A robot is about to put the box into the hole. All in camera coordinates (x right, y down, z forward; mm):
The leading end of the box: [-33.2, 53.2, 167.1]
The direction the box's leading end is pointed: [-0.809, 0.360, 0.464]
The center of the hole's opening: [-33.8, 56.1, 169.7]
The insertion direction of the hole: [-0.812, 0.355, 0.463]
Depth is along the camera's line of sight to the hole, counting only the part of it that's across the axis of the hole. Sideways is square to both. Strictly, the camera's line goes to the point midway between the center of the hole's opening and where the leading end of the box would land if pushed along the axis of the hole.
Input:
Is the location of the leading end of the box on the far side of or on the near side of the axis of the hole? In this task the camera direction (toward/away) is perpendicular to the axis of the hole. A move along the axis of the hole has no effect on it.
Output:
Near side
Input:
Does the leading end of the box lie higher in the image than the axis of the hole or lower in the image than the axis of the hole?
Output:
Higher
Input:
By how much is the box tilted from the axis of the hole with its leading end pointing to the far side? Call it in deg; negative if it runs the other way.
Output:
0
